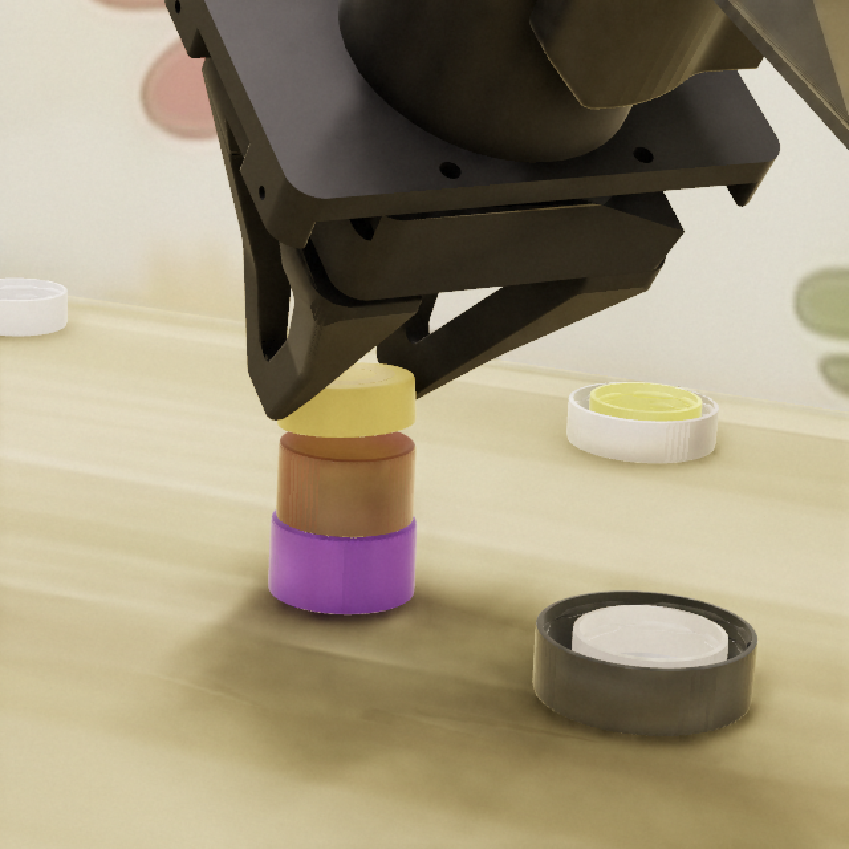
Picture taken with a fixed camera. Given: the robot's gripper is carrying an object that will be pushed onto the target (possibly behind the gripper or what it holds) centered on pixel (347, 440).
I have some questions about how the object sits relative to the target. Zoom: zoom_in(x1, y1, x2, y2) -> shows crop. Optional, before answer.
zoom_in(220, 330, 460, 570)
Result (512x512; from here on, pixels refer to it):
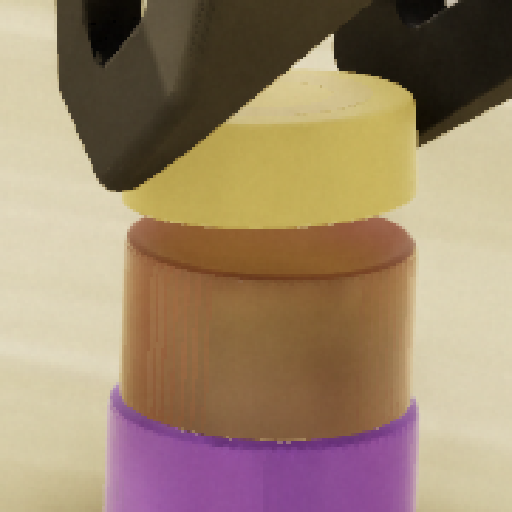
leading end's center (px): [269, 196]
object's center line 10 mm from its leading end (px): [267, 97]
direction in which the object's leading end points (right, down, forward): [0.02, 0.98, 0.22]
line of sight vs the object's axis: 77°
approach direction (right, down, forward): [-0.05, 0.96, 0.28]
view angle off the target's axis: 73°
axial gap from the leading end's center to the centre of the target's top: 4.3 mm
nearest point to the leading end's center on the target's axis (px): [273, 193]
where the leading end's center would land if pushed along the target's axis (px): [267, 237]
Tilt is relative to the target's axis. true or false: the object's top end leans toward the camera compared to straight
false
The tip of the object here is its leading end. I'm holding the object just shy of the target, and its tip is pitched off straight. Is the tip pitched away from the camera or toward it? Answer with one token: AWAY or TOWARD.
TOWARD
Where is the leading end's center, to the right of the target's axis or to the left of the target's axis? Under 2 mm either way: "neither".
neither
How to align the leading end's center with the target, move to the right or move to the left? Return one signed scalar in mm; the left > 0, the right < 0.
-0.4
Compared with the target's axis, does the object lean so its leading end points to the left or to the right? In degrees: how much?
3° right
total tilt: 5°
